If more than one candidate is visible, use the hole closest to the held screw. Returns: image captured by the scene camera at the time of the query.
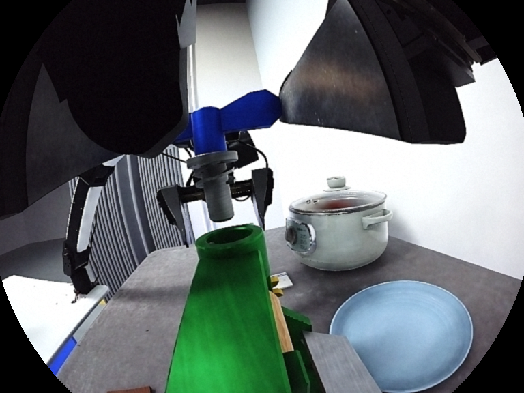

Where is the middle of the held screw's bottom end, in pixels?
(222, 219)
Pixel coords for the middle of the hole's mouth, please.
(228, 234)
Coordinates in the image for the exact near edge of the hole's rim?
(230, 242)
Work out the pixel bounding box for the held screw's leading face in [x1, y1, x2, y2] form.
[210, 216, 235, 223]
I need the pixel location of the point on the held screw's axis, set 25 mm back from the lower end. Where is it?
(213, 167)
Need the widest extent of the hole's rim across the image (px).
47
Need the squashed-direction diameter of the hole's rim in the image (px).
13
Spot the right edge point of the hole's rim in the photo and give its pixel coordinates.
(251, 230)
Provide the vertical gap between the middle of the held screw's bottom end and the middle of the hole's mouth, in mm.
5
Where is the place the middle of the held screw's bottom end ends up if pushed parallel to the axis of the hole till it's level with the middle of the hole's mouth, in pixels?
(224, 229)
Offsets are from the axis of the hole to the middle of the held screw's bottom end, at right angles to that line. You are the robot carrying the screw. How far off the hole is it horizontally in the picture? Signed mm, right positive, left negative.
-1 mm
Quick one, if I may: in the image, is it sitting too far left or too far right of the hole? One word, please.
left
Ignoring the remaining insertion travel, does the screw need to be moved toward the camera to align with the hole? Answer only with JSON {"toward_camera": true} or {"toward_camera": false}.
{"toward_camera": true}
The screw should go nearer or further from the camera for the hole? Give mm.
Nearer, 11 mm.
